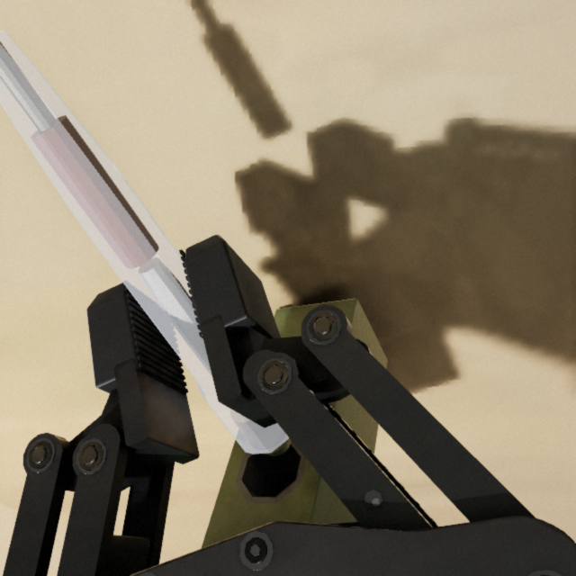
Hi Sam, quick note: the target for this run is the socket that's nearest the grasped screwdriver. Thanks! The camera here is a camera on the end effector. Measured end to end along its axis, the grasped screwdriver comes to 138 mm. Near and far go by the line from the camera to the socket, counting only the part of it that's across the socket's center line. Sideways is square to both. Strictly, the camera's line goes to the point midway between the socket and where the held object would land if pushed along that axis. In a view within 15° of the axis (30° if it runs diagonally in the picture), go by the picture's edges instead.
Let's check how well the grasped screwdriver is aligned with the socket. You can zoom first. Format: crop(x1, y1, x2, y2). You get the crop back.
crop(140, 310, 370, 540)
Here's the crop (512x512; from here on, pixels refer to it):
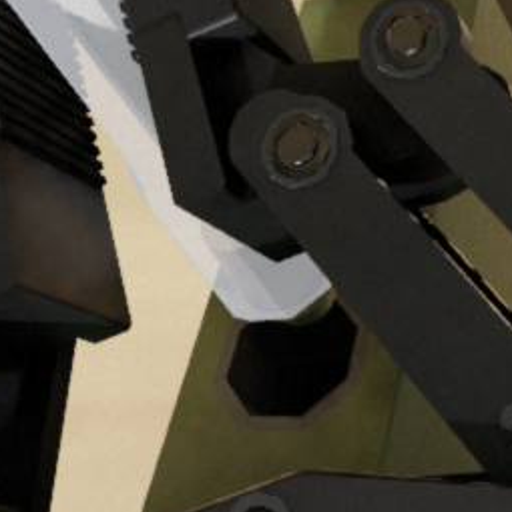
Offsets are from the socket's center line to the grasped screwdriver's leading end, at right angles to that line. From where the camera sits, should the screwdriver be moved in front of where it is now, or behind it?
behind
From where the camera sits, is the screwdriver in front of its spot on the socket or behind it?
in front
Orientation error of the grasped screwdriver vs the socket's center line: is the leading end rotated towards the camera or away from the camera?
towards
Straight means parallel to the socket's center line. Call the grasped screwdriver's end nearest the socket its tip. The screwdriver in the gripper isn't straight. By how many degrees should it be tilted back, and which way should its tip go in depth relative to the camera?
6°, tip away from the camera
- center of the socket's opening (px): (291, 353)
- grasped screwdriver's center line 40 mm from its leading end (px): (97, 10)
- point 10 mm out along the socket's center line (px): (248, 301)
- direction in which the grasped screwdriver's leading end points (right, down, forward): [0.44, 0.74, 0.51]
